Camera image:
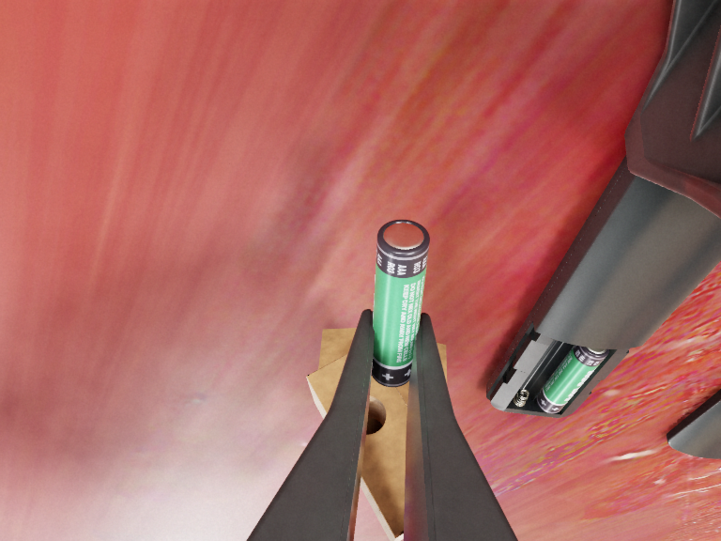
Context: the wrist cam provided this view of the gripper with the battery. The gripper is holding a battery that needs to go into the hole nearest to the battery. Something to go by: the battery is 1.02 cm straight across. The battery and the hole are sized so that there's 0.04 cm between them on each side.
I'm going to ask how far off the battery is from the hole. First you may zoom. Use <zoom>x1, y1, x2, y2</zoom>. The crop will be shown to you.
<zoom>270, 250, 490, 470</zoom>
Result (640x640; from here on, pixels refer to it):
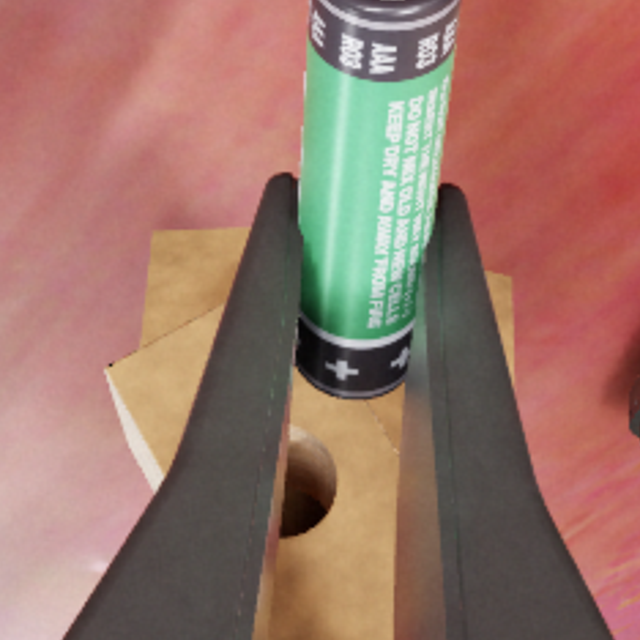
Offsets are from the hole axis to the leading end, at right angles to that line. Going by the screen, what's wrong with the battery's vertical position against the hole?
It's high
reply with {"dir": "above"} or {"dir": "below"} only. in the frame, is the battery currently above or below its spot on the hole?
{"dir": "above"}
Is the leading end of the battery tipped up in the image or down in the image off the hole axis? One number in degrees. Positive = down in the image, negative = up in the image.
20
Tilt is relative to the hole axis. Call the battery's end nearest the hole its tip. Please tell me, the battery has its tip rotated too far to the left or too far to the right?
Too far to the left.
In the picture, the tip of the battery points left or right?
left
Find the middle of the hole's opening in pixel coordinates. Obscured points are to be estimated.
(280, 480)
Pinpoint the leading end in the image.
(352, 361)
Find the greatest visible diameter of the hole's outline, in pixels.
115 px
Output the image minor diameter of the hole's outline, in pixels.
113 px
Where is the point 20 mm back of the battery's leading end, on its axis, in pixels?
(367, 200)
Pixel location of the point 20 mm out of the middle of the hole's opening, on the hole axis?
(277, 426)
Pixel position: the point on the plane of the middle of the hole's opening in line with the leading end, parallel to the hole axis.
(345, 454)
